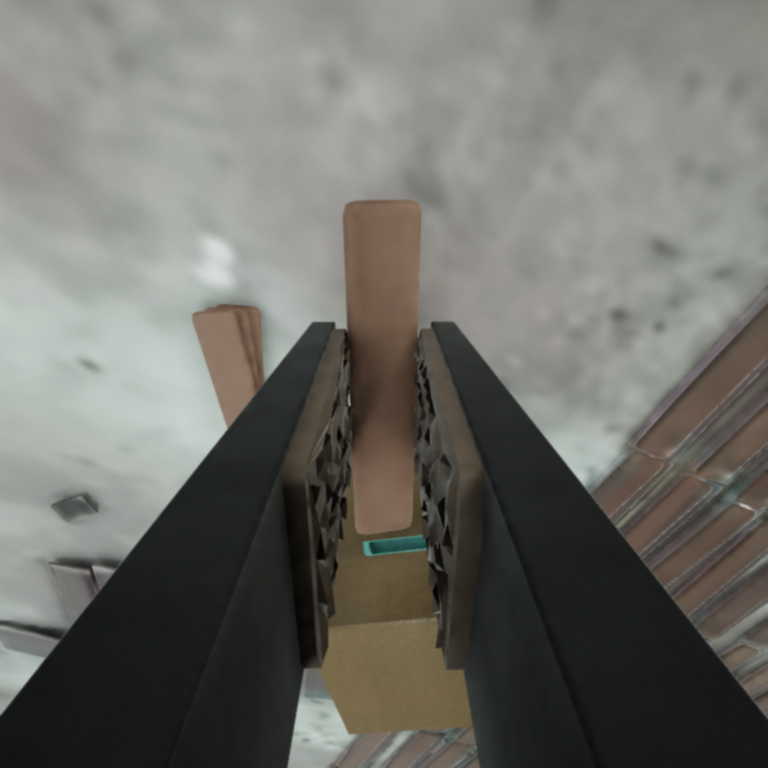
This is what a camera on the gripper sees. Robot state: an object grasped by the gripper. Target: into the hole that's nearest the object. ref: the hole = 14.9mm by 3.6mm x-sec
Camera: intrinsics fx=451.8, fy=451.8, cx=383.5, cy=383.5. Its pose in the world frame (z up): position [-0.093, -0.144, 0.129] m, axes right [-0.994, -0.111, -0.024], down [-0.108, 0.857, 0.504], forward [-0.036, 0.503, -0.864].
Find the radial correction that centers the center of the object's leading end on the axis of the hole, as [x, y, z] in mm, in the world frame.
[-1.5, -0.4, -4.9]
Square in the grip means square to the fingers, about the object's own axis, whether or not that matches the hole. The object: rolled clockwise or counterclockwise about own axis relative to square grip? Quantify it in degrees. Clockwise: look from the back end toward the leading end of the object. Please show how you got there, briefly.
Across its leading end, its midline runs from (357, 535) to (411, 527)
Square in the fingers, that would run from (356, 531) to (412, 531)
So it's rolled about 11° counterclockwise
So: Counterclockwise, 11°
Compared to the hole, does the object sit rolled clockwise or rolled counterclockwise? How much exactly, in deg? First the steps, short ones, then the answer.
Across its leading end, its midline runs from (357, 535) to (411, 527)
Matched to the hole, that would run from (356, 531) to (412, 532)
So it's rolled about 13° counterclockwise
So: Counterclockwise, 13°
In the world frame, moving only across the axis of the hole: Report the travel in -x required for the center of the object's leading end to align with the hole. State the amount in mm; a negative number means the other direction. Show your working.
Move right ≈ 2.5 mm, along [-0.94, -0.29, -0.20]
Move away from the camera ≈ 4.5 mm, along [0.20, 0.06, -0.98]
x: 2.5 × -0.94 + 4.5 × 0.2 = -1.4 mm
So: 1.4
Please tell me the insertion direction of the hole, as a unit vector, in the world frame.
[-0.29, 0.96, 0.00]
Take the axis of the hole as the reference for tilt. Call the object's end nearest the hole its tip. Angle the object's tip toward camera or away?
away
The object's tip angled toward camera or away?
toward
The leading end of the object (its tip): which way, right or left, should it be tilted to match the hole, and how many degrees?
Right, 11°
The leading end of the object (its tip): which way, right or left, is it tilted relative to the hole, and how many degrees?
Left, 11°
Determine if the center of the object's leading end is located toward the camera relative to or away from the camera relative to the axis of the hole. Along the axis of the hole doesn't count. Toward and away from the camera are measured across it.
Toward
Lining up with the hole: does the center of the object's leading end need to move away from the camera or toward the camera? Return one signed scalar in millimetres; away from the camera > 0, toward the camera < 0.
4.5
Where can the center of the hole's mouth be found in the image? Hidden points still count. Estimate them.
(399, 544)
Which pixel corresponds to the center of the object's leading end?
(384, 531)
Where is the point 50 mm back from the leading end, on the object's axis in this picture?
(383, 300)
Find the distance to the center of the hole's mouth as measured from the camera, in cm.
11.2 cm
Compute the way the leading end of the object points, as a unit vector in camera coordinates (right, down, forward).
[0.00, 0.91, 0.42]
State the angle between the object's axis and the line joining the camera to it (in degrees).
47°
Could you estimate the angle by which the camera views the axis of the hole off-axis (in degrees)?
41°
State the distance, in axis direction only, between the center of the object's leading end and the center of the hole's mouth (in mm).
10.3 mm
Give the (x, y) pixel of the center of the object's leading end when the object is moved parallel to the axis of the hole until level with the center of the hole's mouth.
(392, 563)
